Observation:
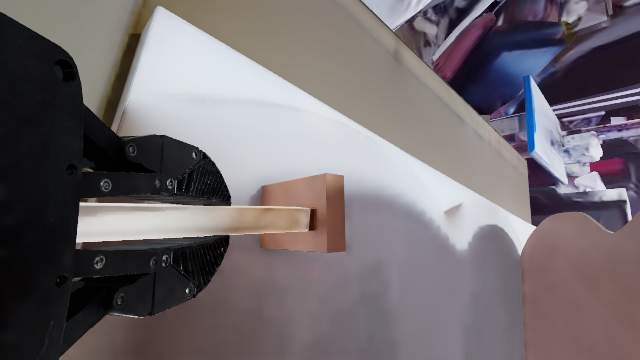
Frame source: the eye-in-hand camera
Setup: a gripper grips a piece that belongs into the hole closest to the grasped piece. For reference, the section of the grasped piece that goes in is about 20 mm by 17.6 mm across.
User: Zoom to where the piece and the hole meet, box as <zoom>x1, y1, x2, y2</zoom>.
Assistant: <zoom>200, 150, 340, 290</zoom>
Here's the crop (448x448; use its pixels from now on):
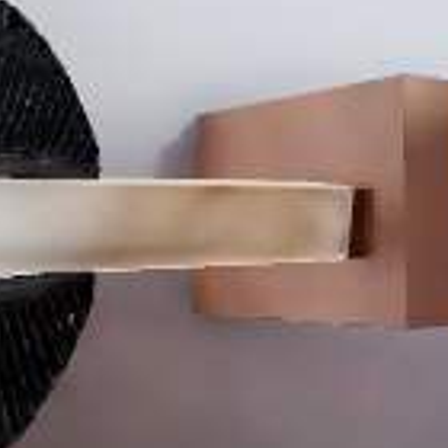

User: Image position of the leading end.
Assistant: (328, 219)

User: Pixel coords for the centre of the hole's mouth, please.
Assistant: (344, 221)

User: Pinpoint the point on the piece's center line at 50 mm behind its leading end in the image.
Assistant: (145, 219)

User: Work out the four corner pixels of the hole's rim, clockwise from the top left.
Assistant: (318, 186), (372, 181), (373, 259), (318, 259)

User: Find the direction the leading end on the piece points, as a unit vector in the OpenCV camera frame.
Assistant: [0.76, 0.08, 0.65]

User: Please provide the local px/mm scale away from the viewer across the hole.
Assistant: 2.6

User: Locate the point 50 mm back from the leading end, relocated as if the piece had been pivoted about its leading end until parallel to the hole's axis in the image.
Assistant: (149, 216)

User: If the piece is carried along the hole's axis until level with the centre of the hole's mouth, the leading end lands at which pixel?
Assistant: (338, 219)

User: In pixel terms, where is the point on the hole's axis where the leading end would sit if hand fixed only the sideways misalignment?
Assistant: (334, 221)

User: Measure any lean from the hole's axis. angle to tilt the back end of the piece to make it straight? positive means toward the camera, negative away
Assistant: +2°

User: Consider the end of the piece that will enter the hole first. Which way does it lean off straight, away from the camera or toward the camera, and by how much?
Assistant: Toward the camera, 2°

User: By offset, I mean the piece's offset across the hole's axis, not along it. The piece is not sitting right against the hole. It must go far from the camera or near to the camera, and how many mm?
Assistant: Near to the camera, by 2.4 mm.

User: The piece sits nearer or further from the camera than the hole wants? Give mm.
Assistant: Further, 2.4 mm.

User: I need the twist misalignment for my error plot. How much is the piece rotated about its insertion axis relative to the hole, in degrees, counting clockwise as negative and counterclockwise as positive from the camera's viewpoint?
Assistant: -7°

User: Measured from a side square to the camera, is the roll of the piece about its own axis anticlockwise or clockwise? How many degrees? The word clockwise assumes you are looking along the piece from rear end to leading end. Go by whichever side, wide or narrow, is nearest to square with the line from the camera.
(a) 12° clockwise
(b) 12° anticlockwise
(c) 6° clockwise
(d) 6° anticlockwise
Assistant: c
